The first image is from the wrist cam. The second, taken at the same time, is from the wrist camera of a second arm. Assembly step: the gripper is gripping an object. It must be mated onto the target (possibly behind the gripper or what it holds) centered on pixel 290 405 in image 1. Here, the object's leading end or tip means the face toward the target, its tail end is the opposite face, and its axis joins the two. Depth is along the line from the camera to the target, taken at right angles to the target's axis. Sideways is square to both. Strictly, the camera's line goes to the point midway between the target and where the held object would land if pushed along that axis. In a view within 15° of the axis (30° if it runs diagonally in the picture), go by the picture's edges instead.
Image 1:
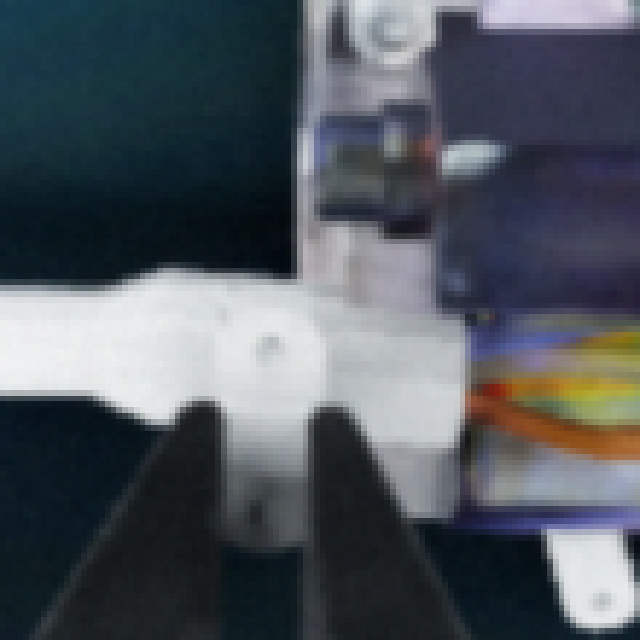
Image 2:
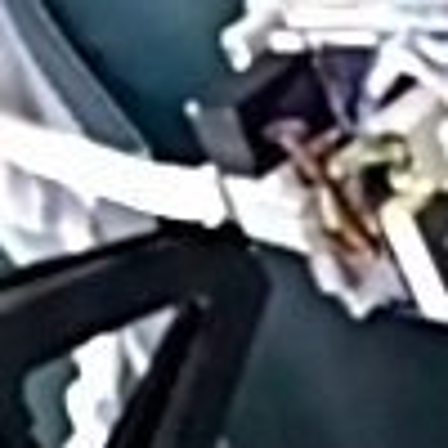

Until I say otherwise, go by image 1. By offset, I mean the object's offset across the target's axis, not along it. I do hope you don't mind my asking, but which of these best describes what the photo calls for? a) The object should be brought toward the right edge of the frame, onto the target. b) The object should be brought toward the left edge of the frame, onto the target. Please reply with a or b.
a
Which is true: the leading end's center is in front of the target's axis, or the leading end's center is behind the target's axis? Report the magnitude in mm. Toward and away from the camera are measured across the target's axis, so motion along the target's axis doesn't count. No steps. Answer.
In front, 3.5 mm
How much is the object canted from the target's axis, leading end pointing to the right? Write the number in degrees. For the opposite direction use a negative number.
0
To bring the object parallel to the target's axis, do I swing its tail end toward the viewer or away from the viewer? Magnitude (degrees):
Away, 1 degree
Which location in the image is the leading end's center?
x=268, y=406
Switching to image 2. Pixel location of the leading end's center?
x=234, y=221
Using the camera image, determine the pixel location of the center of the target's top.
x=264, y=226
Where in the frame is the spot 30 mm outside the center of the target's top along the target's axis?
x=150, y=320
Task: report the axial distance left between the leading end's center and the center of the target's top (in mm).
4.5 mm
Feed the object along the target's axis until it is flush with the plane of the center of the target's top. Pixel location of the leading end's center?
x=251, y=207
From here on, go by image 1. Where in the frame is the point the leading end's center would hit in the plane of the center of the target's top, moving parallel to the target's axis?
x=269, y=367
